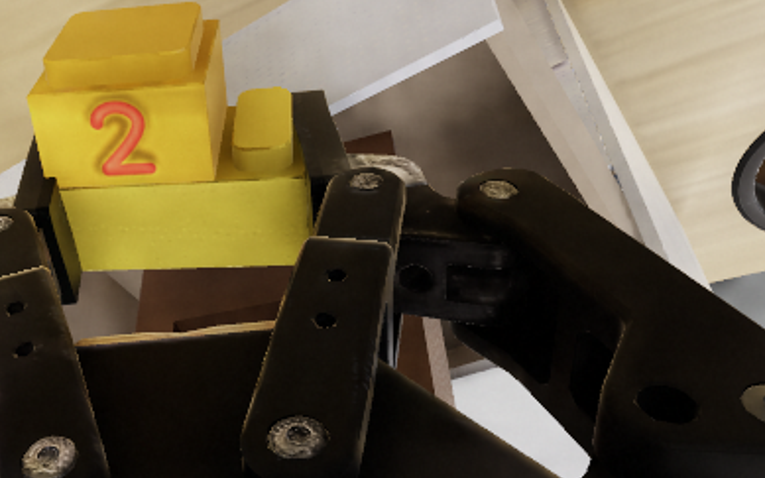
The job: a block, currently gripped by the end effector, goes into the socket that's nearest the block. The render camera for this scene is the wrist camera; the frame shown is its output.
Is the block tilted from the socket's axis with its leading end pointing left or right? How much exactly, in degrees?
18 deg left
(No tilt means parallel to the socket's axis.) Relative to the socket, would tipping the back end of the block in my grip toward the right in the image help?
No
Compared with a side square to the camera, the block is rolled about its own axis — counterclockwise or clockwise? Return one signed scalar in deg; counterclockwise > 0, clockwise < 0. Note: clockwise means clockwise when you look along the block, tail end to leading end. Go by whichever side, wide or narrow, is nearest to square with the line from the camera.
-10
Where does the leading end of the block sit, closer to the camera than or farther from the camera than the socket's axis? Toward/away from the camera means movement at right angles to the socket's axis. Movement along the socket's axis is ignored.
farther
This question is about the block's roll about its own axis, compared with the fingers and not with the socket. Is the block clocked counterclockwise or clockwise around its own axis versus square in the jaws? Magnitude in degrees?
7 deg clockwise
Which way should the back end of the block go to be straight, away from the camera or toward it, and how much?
Toward the camera, 6 degrees.
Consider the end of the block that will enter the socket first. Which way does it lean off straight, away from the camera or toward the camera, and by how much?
Toward the camera, 6°
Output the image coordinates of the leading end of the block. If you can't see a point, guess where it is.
[193, 224]
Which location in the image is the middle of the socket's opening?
[264, 360]
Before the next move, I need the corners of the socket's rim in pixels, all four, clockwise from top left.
[173, 321], [364, 284], [377, 408], [161, 438]
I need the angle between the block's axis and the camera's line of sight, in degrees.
58
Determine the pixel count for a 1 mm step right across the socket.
4.2
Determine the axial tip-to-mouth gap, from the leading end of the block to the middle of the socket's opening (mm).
43.5
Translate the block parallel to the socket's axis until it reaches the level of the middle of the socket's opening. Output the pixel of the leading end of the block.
[261, 344]
